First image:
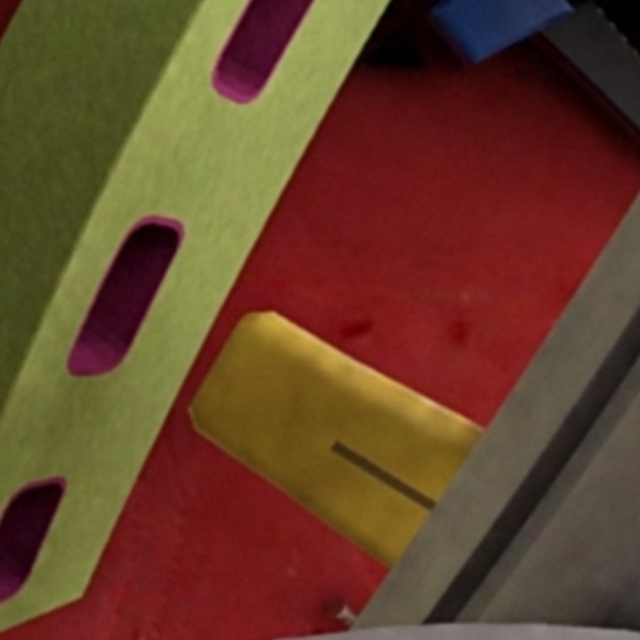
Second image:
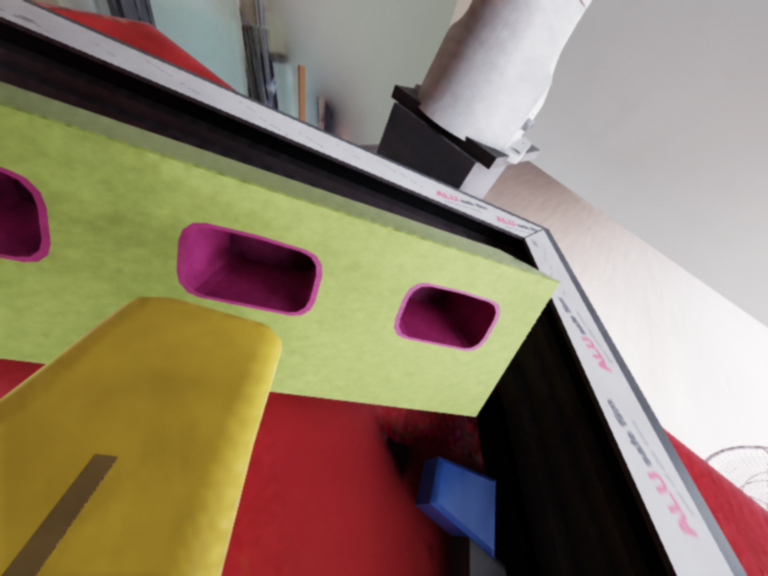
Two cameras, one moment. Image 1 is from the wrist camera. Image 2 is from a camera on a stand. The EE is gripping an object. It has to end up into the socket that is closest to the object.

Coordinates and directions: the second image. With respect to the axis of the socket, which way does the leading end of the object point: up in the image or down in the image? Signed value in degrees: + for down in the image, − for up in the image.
-10

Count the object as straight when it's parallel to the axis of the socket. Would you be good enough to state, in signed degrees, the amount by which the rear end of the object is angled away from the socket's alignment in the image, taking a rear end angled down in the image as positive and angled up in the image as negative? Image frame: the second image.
+10°

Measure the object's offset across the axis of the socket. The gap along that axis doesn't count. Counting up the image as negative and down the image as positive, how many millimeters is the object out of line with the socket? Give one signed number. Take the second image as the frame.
+2.4 mm
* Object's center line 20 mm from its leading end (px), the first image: [306, 417]
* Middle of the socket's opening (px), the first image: [125, 298]

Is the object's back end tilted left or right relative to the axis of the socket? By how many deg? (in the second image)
6 degrees left

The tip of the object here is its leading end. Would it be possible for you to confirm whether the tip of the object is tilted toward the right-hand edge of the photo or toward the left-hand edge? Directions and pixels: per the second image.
It is tilted toward the right-hand edge.
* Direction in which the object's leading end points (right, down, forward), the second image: [-0.05, -0.57, 0.82]
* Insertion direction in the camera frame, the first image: [-0.84, -0.50, 0.22]
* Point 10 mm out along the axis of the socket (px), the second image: [241, 287]

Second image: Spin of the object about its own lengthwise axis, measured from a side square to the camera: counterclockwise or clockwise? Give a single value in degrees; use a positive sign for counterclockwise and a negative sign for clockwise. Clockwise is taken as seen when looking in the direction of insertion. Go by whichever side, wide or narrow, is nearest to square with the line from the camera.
14
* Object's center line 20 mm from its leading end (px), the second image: [152, 424]
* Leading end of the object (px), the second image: [216, 328]
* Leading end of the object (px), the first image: [220, 361]

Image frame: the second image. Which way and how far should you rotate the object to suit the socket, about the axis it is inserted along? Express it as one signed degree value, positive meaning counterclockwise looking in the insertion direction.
+6°
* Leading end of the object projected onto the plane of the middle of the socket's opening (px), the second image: [250, 281]
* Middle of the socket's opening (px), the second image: [252, 273]
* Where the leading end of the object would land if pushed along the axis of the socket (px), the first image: [132, 300]
